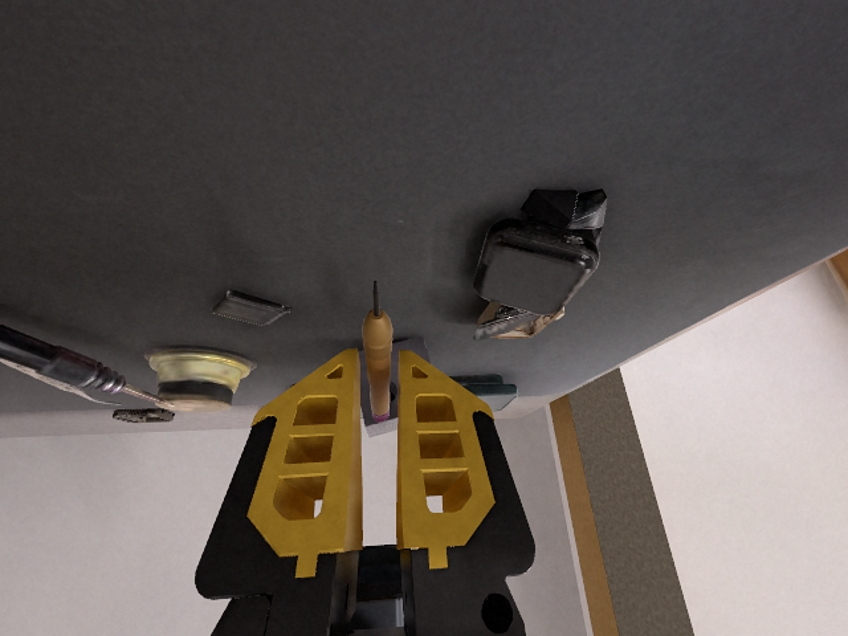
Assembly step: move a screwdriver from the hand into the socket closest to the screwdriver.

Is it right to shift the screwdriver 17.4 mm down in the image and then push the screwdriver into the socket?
Not yet. That move goes the wrong way. Tilt the screwdriver's tail end 9° down in the image, pivoting on its leading end. Shift the screwdriver 17.4 mm up in the image. Then guide it straight in.
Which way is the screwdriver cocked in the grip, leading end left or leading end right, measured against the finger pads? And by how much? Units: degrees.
0°
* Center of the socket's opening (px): [385, 391]
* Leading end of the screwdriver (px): [380, 414]
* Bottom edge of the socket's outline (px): [384, 403]
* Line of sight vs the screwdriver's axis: 18°
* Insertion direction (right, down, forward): [-0.10, 0.41, 0.91]
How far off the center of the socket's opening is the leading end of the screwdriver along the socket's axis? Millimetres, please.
Can't tell exactly from nearly end-on: about 23 to 45 mm. A side view would help.
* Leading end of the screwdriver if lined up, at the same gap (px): [384, 376]
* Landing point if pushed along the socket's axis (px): [381, 423]
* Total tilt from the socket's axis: 9°
